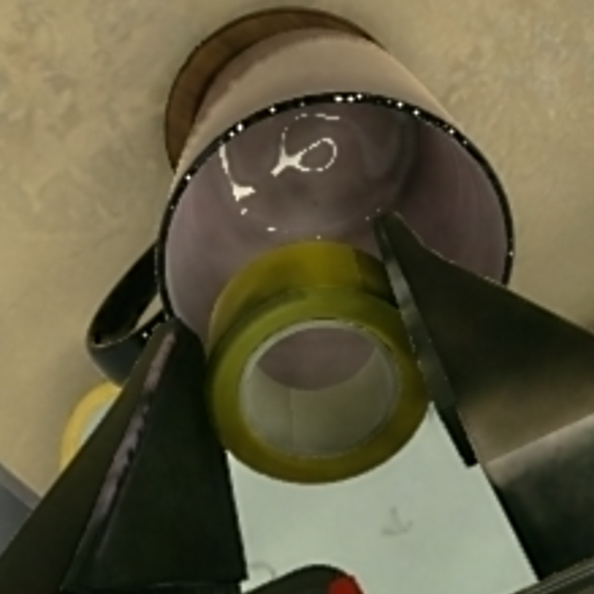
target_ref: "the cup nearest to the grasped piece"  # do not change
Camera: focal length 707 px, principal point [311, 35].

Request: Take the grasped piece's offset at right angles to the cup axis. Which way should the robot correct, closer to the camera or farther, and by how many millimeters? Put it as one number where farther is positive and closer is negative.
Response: -6 mm
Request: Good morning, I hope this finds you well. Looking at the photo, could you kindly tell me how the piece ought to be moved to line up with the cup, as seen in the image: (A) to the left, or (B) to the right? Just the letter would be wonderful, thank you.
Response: B
